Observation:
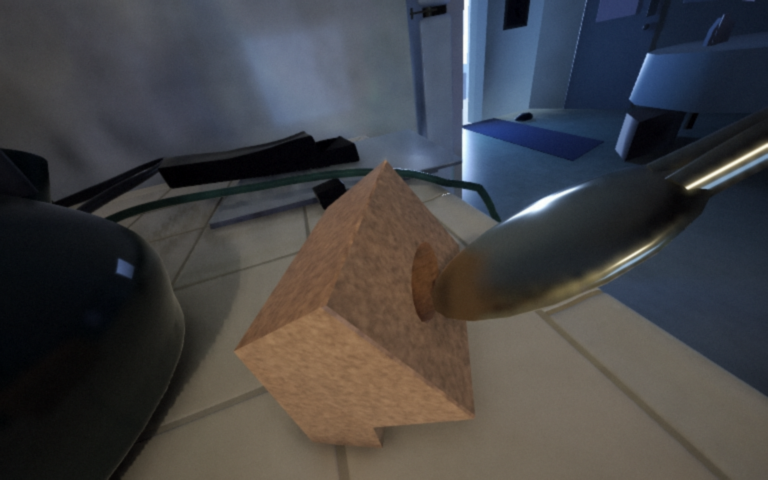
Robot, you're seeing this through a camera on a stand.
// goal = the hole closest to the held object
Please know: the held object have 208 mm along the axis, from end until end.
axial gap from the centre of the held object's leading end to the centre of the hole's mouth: 0.01 cm
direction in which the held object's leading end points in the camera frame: [-0.66, 0.51, 0.55]
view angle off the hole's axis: 63°
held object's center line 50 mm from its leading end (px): [631, 198]

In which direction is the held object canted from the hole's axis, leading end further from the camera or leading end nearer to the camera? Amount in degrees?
further, 4°

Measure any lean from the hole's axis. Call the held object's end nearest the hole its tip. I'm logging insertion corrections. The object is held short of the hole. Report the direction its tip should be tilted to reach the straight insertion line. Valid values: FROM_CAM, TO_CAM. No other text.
TO_CAM
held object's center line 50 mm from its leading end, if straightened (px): [641, 216]
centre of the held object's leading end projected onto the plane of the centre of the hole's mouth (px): [430, 298]
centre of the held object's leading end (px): [431, 298]

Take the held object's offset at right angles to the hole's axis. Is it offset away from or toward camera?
Toward

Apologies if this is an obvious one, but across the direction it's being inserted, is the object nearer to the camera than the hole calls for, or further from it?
nearer

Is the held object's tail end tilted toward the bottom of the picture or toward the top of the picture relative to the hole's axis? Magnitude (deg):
up, 5°

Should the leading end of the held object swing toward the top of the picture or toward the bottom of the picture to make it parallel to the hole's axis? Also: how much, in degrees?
up, 5°
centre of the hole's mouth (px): [426, 276]
